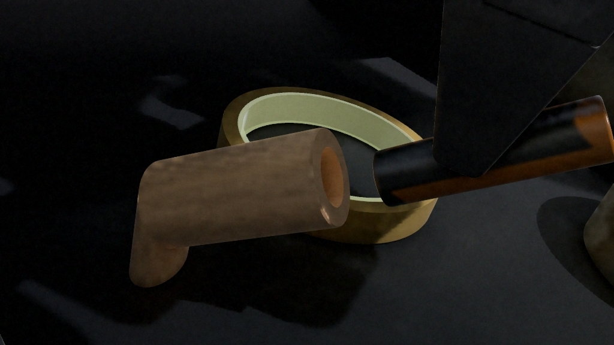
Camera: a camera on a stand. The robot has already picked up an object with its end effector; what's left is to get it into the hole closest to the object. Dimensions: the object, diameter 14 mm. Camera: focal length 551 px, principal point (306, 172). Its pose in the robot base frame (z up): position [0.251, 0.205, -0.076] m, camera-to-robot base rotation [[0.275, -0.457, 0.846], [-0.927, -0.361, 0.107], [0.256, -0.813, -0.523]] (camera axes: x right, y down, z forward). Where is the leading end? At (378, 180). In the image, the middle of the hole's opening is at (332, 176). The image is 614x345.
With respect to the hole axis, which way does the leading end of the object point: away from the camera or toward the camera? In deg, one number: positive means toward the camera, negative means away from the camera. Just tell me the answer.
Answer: -4

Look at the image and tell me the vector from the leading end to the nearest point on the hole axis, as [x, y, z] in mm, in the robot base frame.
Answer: [-2.0, 2.1, 3.1]

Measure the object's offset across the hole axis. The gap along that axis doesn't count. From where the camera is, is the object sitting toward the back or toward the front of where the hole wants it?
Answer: back

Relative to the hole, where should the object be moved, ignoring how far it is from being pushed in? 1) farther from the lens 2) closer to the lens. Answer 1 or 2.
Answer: 2

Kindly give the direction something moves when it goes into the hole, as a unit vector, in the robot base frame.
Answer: [0.00, 0.83, -0.56]

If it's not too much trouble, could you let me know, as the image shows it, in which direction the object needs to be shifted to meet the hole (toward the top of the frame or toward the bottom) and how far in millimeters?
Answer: Toward the top of the frame, 2.5 mm

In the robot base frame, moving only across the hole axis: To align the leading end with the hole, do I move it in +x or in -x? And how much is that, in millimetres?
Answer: -x, 2.0 mm

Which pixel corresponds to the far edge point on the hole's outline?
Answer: (342, 175)

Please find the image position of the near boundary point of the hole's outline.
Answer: (321, 178)

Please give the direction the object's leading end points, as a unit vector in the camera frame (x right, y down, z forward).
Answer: [-0.87, 0.22, 0.43]

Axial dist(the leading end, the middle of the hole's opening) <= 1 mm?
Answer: no

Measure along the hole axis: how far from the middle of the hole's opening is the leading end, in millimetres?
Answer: 10.4 mm

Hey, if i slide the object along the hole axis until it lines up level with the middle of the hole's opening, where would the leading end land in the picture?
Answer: (338, 186)

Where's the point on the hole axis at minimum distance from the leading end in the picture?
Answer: (373, 170)

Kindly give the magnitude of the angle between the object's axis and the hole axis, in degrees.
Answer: 5 degrees
